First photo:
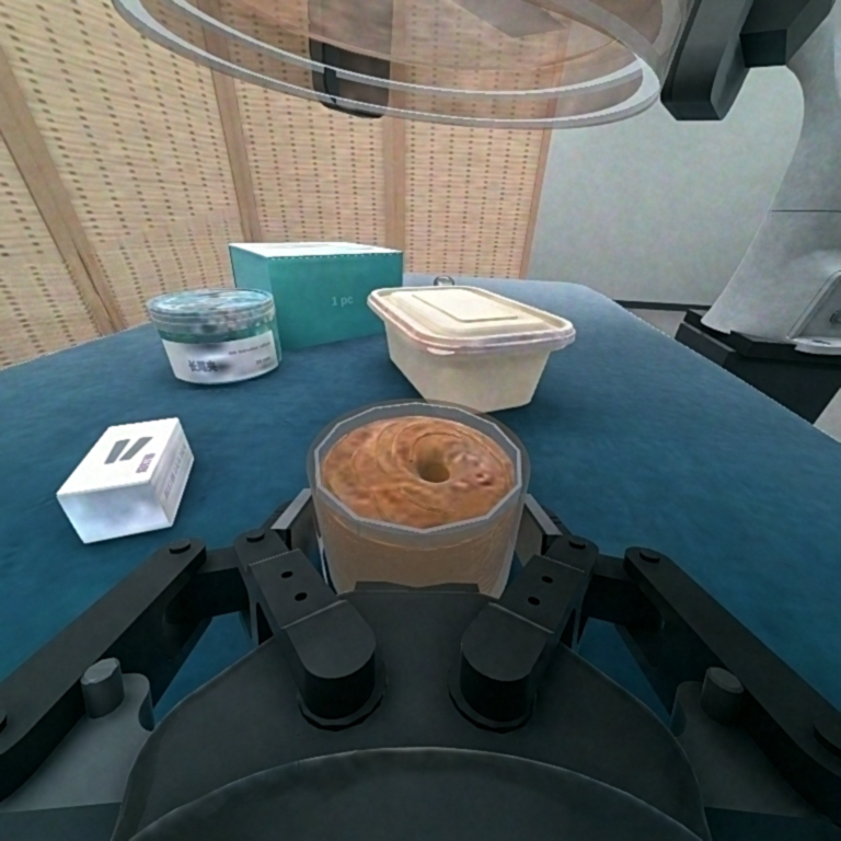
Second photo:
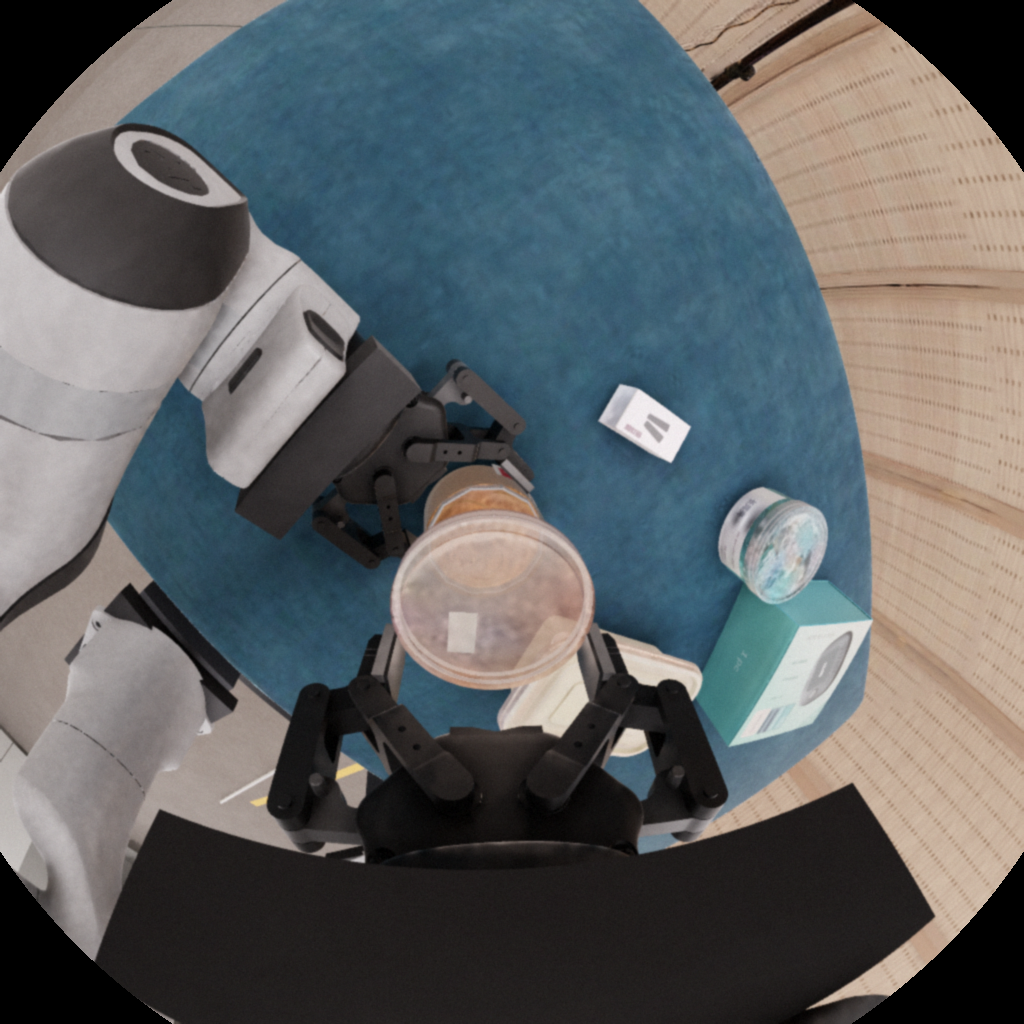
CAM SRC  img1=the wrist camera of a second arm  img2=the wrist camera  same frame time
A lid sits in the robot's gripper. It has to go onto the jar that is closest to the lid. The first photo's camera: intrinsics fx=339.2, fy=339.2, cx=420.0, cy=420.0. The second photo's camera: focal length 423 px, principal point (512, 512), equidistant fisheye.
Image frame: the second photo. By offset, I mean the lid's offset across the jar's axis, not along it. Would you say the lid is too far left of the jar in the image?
Yes

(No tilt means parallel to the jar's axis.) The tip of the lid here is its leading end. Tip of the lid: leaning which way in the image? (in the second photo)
Right

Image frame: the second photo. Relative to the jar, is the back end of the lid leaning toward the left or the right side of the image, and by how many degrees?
Toward the left side, 6 degrees

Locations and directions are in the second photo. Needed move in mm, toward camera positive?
-19 mm

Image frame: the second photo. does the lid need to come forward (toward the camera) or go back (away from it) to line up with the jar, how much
back, 19 mm

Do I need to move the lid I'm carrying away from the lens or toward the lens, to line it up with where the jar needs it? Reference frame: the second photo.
I need to move it away from the lens.
